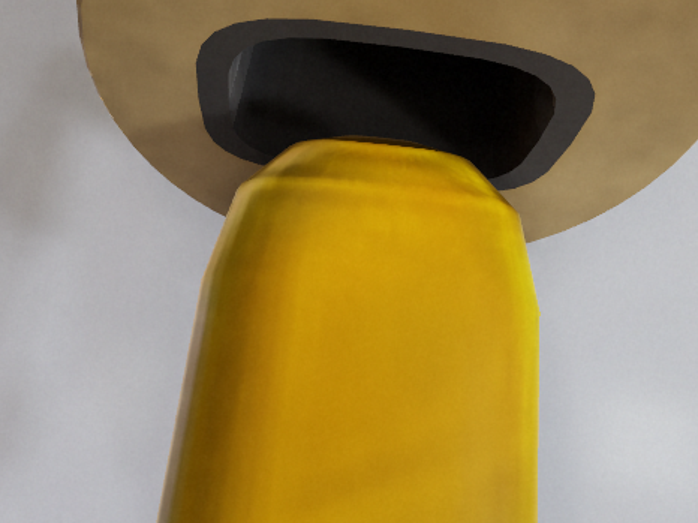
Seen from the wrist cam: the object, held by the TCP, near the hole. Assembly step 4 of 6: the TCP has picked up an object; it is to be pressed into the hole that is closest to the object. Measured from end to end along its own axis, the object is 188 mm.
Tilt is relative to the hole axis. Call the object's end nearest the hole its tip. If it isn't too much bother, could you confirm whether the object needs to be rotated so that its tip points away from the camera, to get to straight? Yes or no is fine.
Yes
